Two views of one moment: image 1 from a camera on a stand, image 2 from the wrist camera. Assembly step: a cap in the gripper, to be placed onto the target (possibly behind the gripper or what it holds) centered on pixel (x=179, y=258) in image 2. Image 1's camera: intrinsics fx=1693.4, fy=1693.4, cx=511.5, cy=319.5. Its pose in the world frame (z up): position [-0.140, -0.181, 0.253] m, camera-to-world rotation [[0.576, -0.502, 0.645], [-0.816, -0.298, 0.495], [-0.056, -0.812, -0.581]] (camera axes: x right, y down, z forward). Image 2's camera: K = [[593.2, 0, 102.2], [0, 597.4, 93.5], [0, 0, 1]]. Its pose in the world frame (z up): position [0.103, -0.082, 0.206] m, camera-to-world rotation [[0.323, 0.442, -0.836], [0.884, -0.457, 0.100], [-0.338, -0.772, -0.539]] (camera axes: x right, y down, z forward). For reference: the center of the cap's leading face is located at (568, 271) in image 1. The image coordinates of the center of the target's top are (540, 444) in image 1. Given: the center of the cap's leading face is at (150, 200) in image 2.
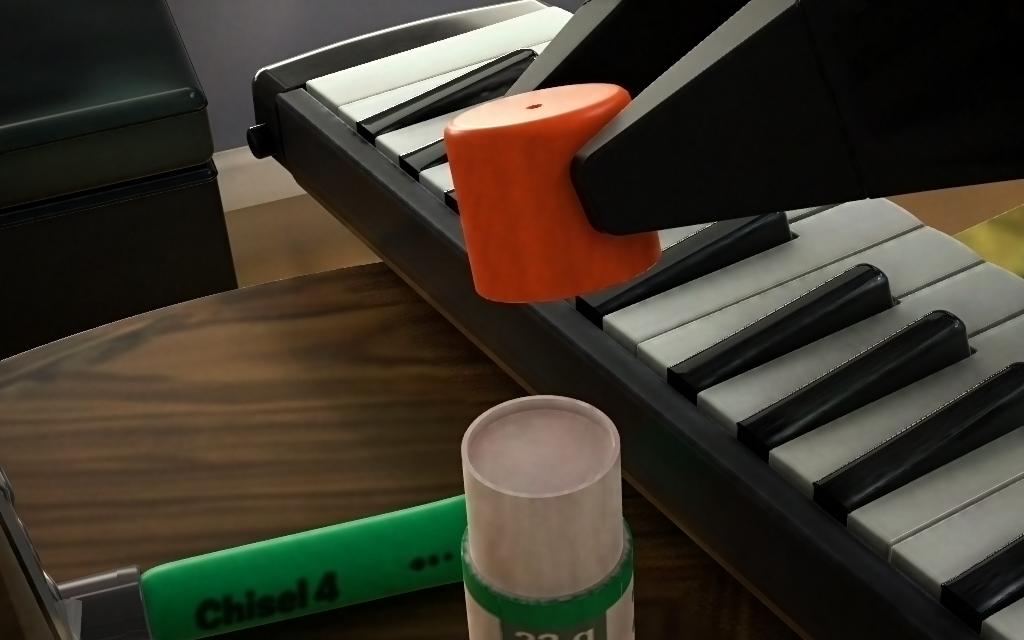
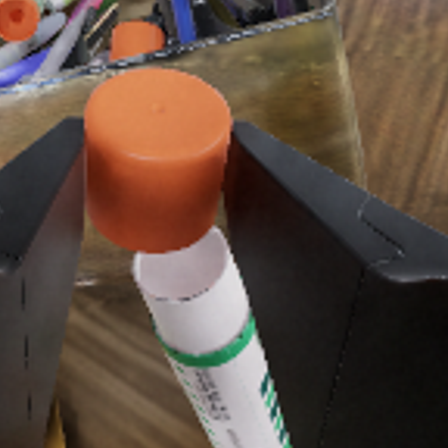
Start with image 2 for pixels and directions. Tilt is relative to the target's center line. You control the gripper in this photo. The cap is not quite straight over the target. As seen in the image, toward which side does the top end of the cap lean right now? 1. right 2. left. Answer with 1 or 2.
1

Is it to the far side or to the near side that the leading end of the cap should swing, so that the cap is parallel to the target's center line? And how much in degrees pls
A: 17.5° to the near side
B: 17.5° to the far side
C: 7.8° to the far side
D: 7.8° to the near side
D

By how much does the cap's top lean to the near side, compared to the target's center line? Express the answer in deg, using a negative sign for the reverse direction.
7.8

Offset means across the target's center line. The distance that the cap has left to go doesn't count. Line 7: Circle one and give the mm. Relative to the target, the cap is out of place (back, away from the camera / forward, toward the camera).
Forward, toward the camera, 7 mm

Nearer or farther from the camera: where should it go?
farther
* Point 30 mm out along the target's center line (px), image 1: (530, 271)
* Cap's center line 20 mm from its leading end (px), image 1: (539, 129)
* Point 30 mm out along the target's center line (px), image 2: (139, 165)
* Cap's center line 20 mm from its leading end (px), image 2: (157, 122)
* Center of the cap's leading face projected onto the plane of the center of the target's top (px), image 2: (186, 282)
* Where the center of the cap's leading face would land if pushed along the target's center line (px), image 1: (575, 422)
